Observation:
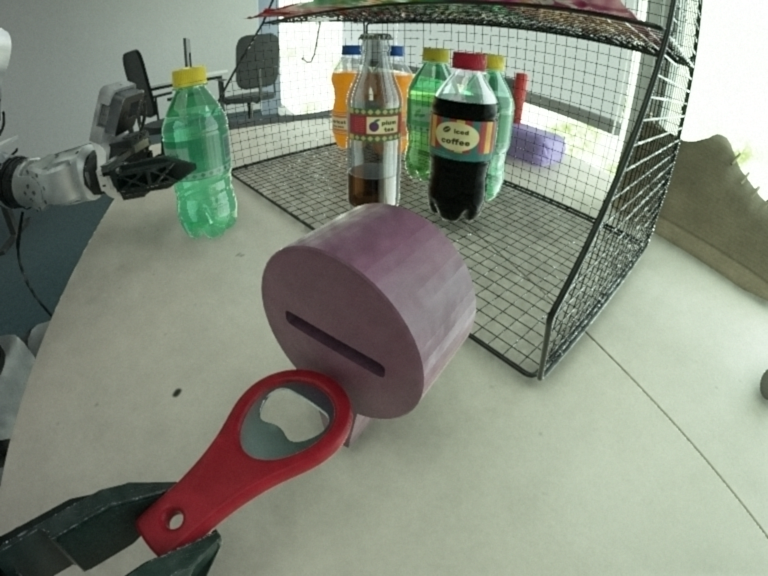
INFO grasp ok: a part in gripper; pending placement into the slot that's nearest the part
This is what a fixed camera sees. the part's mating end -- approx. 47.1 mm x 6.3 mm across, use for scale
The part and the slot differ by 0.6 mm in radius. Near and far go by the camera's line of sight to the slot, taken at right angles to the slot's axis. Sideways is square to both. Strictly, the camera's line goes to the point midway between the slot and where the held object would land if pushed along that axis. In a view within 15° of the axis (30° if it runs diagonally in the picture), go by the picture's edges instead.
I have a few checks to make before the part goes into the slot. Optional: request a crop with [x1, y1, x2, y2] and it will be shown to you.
[100, 206, 470, 576]
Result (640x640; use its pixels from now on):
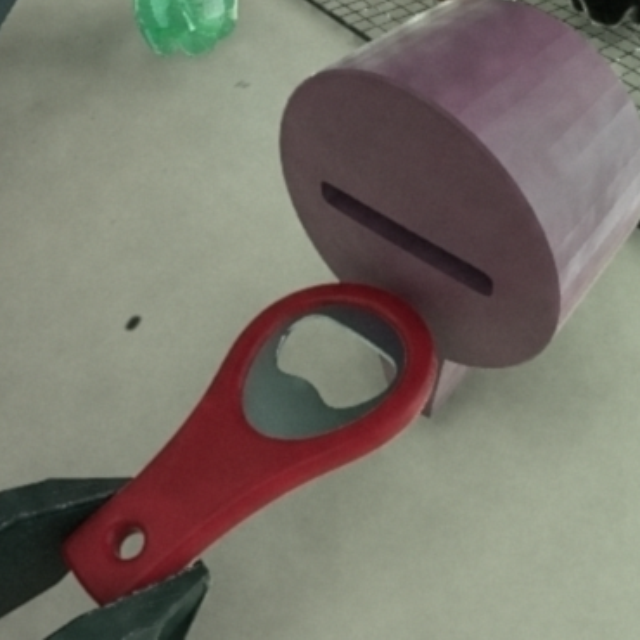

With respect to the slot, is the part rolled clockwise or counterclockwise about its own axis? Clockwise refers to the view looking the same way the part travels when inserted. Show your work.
Across its leading end, its midline runs from (373, 285) to (425, 314)
Matched to the slot, that would run from (373, 283) to (425, 316)
So it's rolled about 6° counterclockwise
=> Counterclockwise

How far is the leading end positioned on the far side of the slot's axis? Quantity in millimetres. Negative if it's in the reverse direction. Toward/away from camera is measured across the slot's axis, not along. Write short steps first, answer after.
Leading end at (398, 299), slot at (400, 236)
Gap along the axis ≈ 0.8 mm
Pushed straight in, it lands at (400, 297)
Its miss has a component of 41.3 px away from the camera
Scale that way ≈ 2.18 px/mm
Offset = 41.3 / 2.18 = 18.9 mm
=> 18.9

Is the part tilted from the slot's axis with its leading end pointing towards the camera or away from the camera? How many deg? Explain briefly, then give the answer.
If it were straight, the part would be seen about 62° from end-on
It's seen about 64° from end-on
Its tail end leans 64 - 62 = 2° away from the camera, so its leading end points towards the camera
=> 2° towards

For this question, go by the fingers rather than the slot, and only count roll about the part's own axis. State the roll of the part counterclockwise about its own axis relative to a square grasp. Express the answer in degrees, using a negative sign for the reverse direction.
6

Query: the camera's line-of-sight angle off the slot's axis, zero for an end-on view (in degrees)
58

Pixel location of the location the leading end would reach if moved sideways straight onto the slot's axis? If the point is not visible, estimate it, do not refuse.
(397, 238)

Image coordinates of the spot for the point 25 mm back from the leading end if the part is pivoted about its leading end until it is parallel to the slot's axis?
(327, 367)
